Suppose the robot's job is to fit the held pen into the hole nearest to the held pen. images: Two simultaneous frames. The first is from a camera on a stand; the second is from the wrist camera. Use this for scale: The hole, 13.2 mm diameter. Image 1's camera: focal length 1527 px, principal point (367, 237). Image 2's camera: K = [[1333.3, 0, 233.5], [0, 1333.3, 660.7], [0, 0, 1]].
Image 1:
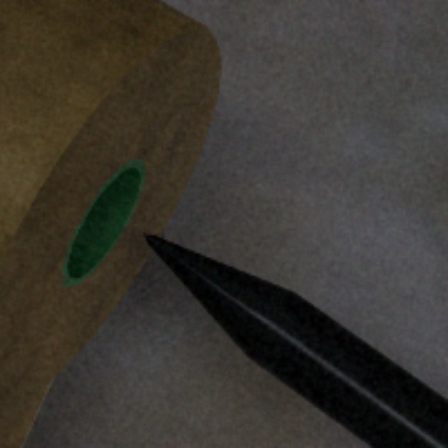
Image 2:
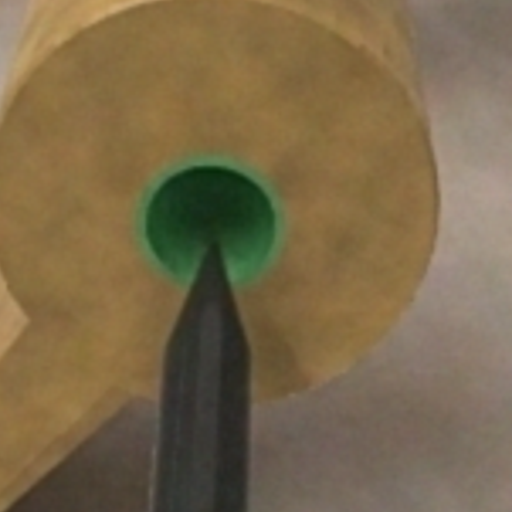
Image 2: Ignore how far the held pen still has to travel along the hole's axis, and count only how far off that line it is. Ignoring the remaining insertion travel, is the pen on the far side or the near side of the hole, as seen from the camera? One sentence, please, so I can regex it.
It is on the near side.
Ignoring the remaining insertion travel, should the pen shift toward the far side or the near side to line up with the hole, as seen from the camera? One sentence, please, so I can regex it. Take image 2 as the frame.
It should shift toward the far side.
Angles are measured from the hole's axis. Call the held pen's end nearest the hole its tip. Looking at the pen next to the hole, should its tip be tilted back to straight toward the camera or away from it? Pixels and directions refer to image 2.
Its tip should be tilted back away from the camera.
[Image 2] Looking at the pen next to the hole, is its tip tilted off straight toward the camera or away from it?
Its tip is tilted off toward the camera.
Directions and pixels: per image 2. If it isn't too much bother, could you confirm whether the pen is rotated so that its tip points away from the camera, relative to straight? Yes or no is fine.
No
